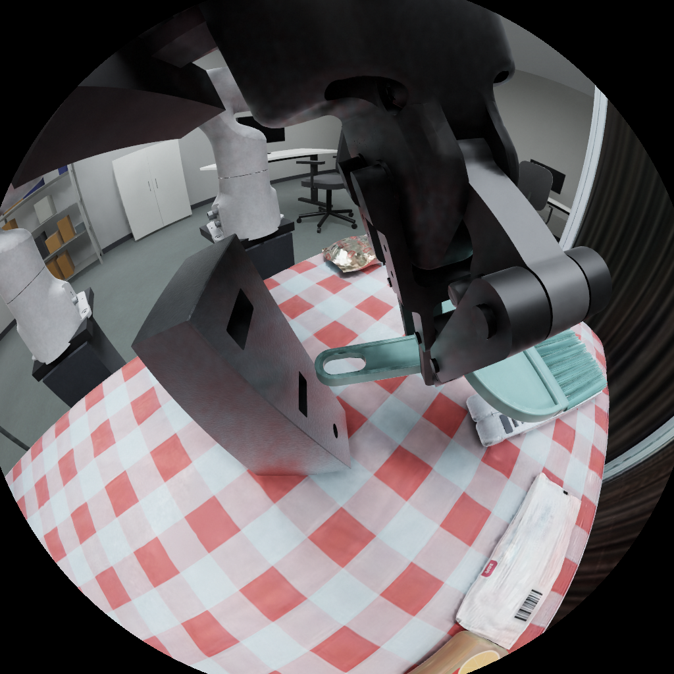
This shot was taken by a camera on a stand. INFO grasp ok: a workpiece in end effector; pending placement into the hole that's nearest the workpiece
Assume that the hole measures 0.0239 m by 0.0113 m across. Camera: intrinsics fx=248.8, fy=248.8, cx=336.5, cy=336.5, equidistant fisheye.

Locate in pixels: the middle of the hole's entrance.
(303, 394)
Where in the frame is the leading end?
(315, 369)
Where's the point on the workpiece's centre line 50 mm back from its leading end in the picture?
(407, 355)
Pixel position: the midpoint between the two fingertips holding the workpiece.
(432, 348)
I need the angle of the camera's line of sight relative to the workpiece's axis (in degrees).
87°
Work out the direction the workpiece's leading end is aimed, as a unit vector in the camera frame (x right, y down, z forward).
[-0.99, 0.14, -0.05]
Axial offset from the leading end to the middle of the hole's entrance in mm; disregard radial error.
10.3 mm
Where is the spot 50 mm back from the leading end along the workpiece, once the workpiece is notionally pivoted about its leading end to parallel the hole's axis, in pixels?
(409, 345)
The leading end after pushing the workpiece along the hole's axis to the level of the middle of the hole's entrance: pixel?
(297, 374)
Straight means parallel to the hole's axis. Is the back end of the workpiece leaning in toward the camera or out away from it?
away
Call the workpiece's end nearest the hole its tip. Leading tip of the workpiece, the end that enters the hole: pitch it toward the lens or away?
Away
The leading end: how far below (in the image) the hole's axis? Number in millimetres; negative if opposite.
-11.2
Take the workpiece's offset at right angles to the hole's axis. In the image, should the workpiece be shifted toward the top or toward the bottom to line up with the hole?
Toward the bottom
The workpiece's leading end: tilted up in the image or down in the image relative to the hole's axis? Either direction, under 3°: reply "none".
up
